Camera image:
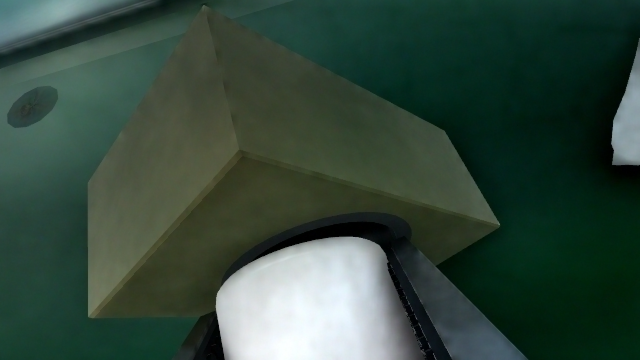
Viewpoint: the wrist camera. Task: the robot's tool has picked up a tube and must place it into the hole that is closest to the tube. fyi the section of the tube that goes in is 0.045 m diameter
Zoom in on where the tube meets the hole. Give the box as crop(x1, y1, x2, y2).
crop(60, 0, 420, 360)
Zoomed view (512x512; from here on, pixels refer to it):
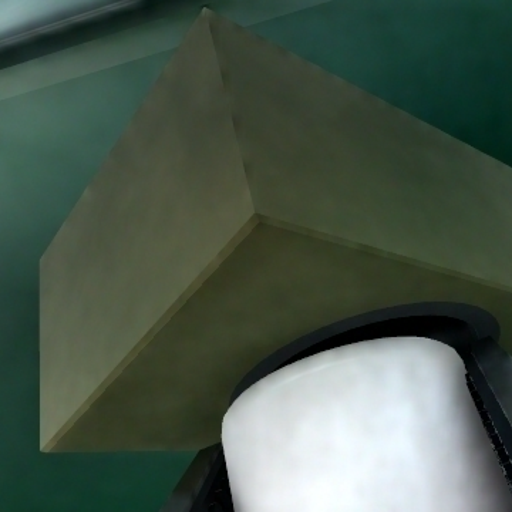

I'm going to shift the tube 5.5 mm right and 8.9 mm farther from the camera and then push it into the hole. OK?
No. Tilt the tube's rear end 3° closer to the camera, pivoting on its leading end. Then make that move, and push it straight in.
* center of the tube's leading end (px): (342, 387)
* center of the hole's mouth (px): (369, 378)
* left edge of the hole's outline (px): (255, 414)
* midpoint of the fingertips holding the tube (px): (365, 446)
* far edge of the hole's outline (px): (378, 415)
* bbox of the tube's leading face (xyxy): [222, 330, 452, 433]
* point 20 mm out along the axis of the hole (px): (400, 476)
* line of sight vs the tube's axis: 71°
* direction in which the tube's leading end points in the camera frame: [-0.28, -0.83, 0.49]
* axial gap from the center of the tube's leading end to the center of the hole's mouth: 3.7 mm
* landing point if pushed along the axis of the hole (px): (337, 369)
